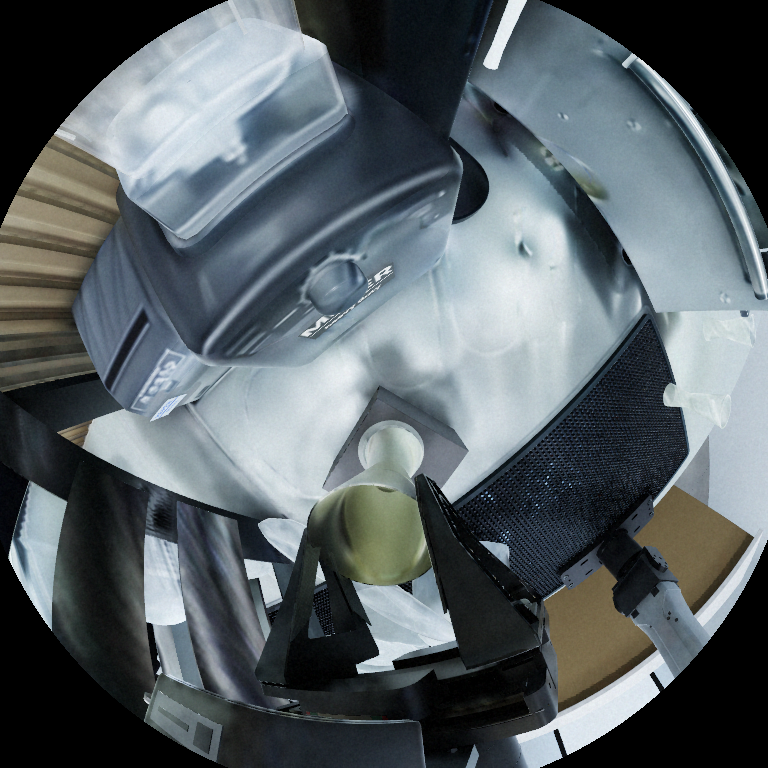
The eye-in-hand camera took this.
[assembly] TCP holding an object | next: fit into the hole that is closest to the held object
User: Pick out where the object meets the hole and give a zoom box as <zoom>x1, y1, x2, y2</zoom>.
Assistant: <zoom>300, 360, 490, 550</zoom>
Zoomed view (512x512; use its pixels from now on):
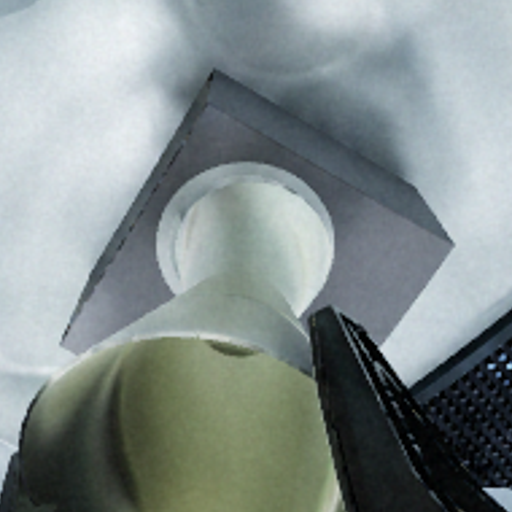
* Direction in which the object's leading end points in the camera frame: [0.13, -0.17, 0.98]
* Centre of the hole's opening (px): (245, 247)
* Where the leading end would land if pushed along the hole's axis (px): (251, 225)
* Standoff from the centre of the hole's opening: 23.2 mm
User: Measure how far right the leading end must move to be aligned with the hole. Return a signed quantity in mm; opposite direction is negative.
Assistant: -2.0
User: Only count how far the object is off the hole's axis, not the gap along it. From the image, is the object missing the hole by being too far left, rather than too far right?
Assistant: No
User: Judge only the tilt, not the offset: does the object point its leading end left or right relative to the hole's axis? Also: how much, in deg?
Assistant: 6° right
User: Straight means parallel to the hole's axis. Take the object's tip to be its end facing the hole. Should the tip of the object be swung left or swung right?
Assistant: It should be swung left.
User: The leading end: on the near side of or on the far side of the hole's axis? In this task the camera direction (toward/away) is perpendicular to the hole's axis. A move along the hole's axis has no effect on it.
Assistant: Near side
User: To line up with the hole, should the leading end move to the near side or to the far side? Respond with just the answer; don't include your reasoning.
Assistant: Far side
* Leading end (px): (252, 255)
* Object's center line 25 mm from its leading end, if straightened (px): (253, 294)
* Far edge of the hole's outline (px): (247, 314)
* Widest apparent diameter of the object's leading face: 156 px
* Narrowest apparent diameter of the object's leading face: 140 px
